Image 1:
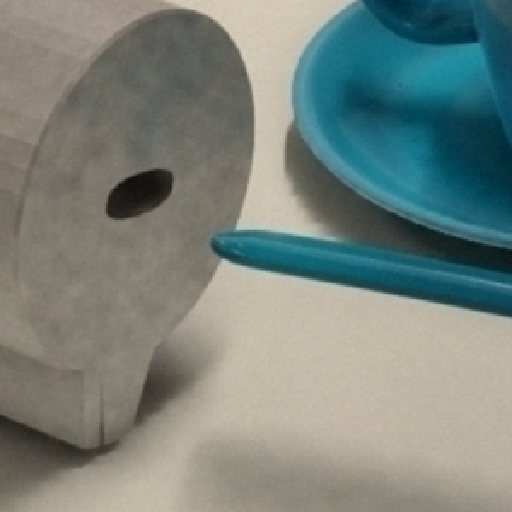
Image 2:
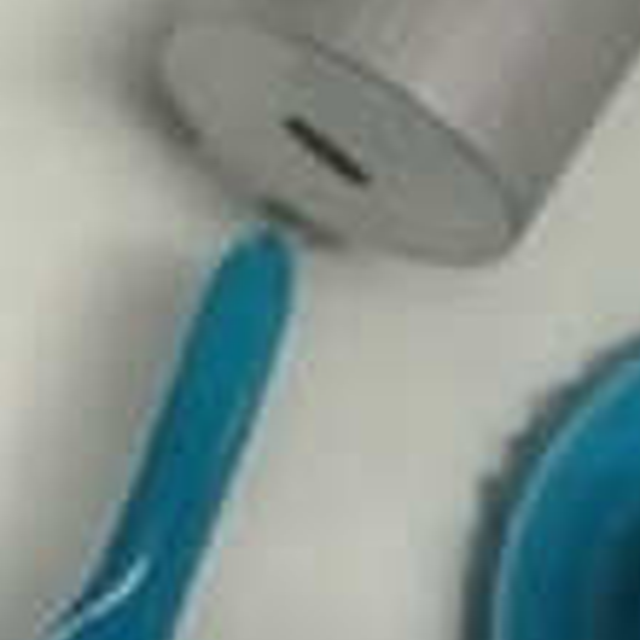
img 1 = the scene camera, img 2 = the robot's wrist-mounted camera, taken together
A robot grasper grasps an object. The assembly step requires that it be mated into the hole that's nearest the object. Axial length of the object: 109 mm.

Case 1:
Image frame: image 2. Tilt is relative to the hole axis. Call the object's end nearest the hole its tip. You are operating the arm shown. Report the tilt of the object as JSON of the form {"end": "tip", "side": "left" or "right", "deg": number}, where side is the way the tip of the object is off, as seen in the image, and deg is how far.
{"end": "tip", "side": "left", "deg": 13}
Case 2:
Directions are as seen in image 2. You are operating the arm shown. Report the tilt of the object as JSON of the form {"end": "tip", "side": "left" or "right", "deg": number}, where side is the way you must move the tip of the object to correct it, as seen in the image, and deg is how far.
{"end": "tip", "side": "right", "deg": 13}
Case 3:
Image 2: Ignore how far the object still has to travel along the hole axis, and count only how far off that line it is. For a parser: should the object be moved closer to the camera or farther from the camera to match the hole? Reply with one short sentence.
It should be moved closer to the camera.
